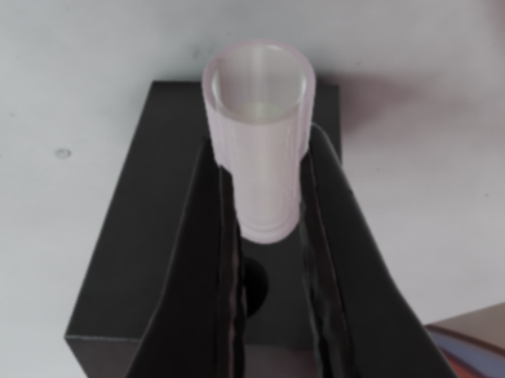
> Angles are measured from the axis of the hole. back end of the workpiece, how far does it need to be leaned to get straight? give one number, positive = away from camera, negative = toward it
+12°

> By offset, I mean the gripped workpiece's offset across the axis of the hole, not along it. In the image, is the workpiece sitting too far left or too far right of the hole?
Right

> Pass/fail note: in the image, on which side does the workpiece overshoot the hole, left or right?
Right

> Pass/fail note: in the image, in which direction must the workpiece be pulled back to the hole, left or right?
Left

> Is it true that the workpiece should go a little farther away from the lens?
Yes
